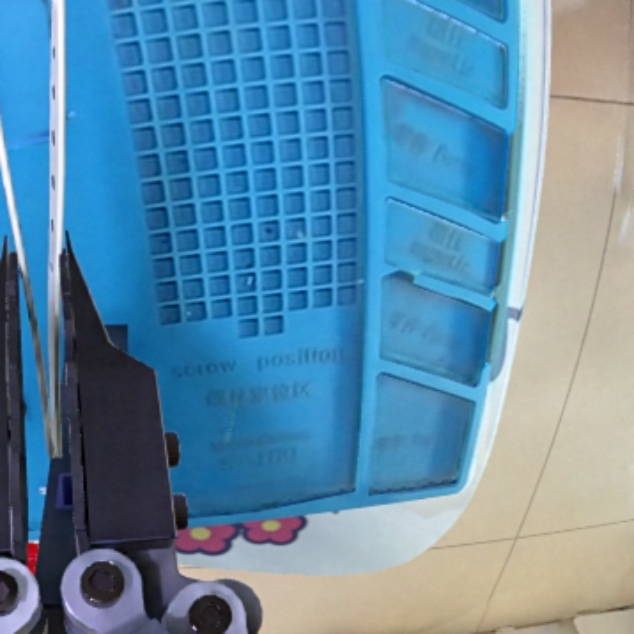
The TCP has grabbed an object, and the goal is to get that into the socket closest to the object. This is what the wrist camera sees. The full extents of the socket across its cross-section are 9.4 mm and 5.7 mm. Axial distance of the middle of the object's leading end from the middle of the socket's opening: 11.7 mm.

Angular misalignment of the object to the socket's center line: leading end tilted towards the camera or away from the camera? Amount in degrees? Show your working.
Leading end at (53, 447)
50 mm back along its center line: (36, 228)
If it were straight, that would be at (37, 229)
The difference has a component of 1.9 px away from the camera
At about 2.05 px/mm, that's 1.9 / 2.05 = 0.9 mm
Its tail end leans asin(0.9 / 50) = 1° that way, so its leading end points towards the camera
Answer: 1° towards

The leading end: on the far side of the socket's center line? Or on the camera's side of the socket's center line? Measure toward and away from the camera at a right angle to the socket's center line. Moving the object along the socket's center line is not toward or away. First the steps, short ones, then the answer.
Leading end at (53, 447), socket at (72, 490)
Gap along the axis ≈ 11.7 mm
Pushed straight in, it lands at (56, 487)
Its miss has a component of 4.6 px away from the camera
Scale that way ≈ 3.02 px/mm
Offset = 4.6 / 3.02 = 1.5 mm
Answer: far side

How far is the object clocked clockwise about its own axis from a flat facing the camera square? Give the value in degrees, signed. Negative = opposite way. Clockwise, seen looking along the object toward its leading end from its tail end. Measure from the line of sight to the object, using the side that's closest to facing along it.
-4

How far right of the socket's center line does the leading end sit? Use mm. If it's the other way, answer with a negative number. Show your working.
Leading end at (53, 447), socket at (72, 490)
Gap along the axis ≈ 11.7 mm
Pushed straight in, it lands at (56, 487)
Its miss has a component of 16.0 px left
Scale that way ≈ 4.42 px/mm
Offset = 16.0 / 4.42 = 3.6 mm
Answer: -3.6

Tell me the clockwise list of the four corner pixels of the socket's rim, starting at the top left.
(61, 476), (86, 476), (84, 505), (58, 505)

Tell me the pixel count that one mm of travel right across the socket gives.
4.4

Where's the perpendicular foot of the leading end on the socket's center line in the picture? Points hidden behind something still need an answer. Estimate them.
(70, 451)
